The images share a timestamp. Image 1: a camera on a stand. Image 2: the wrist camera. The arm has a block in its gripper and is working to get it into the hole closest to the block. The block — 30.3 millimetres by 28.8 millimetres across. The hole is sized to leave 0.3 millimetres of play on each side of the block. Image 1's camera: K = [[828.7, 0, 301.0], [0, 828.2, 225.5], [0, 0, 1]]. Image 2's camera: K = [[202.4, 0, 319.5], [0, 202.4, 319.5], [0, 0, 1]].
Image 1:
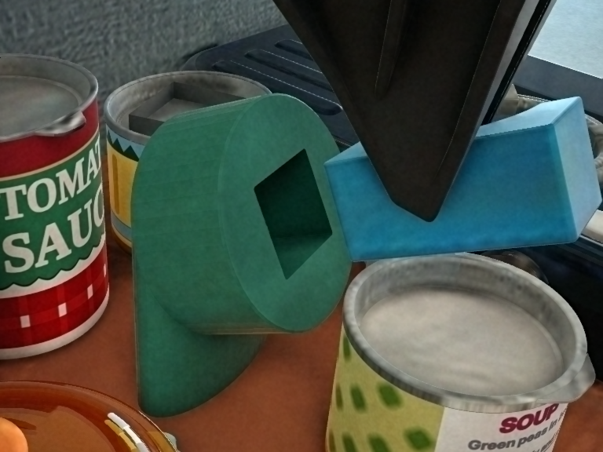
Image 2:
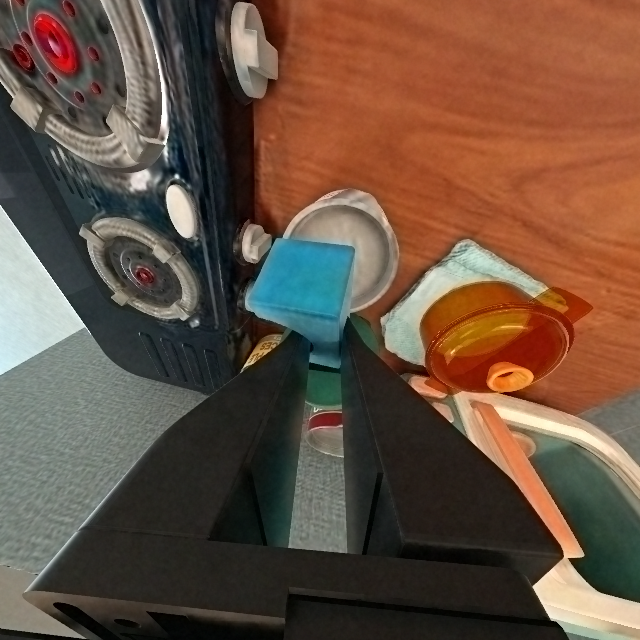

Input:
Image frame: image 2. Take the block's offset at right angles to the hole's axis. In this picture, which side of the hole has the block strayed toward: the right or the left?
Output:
It has strayed toward the left.
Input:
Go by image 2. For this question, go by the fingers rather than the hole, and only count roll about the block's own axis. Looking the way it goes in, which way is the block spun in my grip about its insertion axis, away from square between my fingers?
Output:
Clockwise
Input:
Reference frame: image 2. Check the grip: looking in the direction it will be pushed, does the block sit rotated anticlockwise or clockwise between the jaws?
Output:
It sits rotated clockwise between the jaws.
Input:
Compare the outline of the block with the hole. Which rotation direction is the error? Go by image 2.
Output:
Clockwise
